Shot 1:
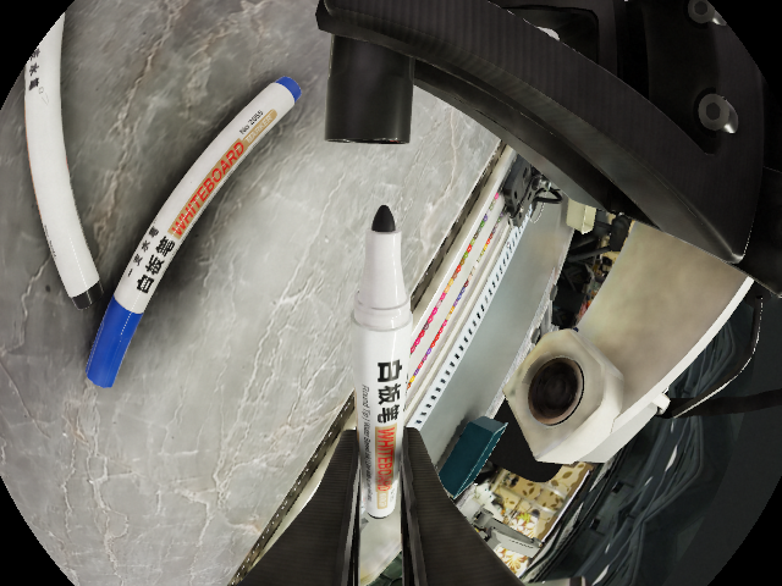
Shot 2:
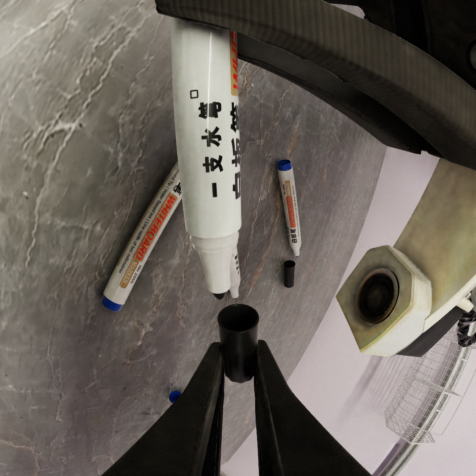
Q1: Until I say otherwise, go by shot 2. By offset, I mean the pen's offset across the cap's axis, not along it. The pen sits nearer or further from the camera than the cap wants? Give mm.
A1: Nearer, 3.4 mm.
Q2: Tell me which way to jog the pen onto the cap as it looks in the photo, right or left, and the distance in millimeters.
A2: Right, 5.4 millimeters
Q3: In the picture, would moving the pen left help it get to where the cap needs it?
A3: No
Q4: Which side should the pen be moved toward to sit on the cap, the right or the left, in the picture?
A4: right
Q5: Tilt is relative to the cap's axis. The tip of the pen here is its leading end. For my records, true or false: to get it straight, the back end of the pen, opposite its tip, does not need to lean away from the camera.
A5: False
